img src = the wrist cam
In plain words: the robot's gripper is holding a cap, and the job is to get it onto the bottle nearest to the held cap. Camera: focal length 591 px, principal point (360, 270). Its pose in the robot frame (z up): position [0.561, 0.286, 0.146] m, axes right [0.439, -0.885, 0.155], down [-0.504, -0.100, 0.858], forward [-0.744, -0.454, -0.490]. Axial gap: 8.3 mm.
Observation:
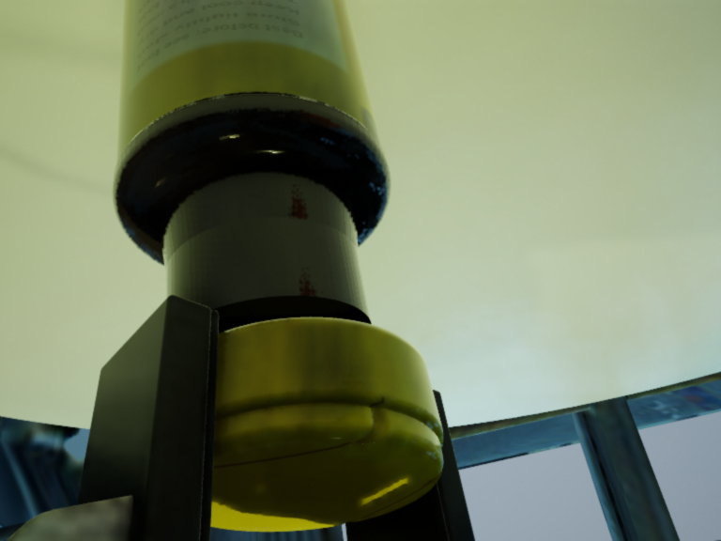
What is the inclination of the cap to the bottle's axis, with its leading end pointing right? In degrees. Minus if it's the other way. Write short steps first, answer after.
Leading end at (299, 389)
10 mm back along its center line: (302, 451)
If it were straight, that would be at (306, 454)
The difference has a component of 4.0 px left
At about 6.89 px/mm, that's 4.0 / 6.89 = 0.6 mm
Its tail end leans asin(0.6 / 10) = 3° that way, so its leading end points right
Answer: 3

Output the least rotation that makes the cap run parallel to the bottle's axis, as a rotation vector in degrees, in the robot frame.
[6, -6, 0]

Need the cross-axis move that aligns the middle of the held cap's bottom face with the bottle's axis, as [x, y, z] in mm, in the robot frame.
[-2.1, 3.0, 0.0]

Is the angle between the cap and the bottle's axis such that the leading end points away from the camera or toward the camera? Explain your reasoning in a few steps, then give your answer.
Leading end at (299, 389)
10 mm back along its center line: (302, 451)
If it were straight, that would be at (306, 454)
The difference has a component of 2.2 px toward the camera
At about 1.63 px/mm, that's 2.2 / 1.63 = 1.3 mm
Its tail end leans asin(1.3 / 10) = 7° that way, so its leading end points away from the camera
Answer: Away

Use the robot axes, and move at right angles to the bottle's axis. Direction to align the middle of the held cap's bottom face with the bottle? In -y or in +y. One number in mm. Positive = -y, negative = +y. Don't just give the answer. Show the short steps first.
Move right ≈ -3.5 mm, along [0.38, -0.93, 0.00]
Move away from the camera ≈ 0.8 mm, along [-0.93, -0.38, 0.00]
y: -3.5 × -0.93 + 0.8 × -0.38 = 3.0 mm
Answer: -3.0

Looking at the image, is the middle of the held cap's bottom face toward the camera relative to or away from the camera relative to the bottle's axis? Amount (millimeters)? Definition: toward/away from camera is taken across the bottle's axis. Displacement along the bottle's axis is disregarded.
Toward, 0.8 mm

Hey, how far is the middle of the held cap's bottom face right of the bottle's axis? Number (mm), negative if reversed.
3.5

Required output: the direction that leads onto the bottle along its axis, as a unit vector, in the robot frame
[0.00, 0.00, -1.00]
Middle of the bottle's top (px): (272, 344)
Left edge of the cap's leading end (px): (166, 398)
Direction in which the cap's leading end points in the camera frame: [-0.11, -0.78, 0.61]
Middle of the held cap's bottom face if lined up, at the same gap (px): (277, 393)
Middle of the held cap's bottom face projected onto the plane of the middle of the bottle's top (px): (294, 340)
